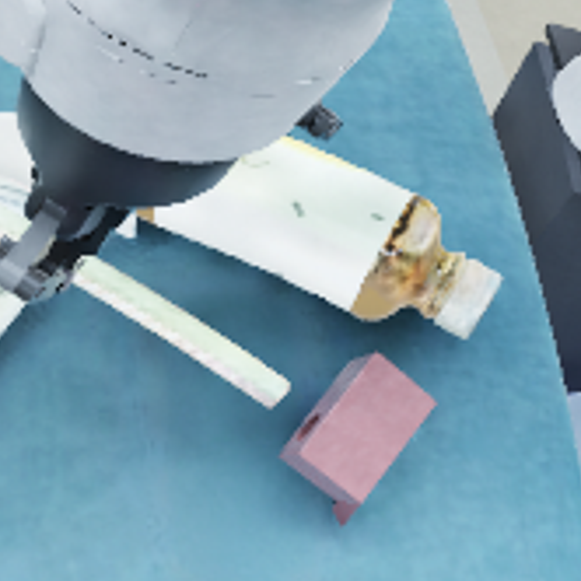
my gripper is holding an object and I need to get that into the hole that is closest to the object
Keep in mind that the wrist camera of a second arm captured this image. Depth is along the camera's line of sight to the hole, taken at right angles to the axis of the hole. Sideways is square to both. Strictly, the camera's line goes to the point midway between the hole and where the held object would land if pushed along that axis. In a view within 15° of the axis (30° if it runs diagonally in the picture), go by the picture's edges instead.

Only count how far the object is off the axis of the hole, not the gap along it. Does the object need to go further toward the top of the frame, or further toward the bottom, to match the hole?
Further toward the bottom
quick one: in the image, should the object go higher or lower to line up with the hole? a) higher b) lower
b
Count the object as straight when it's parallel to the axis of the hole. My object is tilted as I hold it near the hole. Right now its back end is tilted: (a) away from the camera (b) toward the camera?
a
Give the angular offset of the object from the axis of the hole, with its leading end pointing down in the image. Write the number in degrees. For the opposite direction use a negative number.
-1
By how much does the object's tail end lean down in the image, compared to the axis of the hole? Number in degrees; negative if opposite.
1
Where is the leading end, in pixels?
[281, 397]
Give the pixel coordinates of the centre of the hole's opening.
[307, 427]
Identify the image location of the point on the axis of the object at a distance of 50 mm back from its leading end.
[190, 334]
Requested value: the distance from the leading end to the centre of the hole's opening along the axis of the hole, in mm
17 mm
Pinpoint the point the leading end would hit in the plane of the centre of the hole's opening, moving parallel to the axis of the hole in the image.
[311, 419]
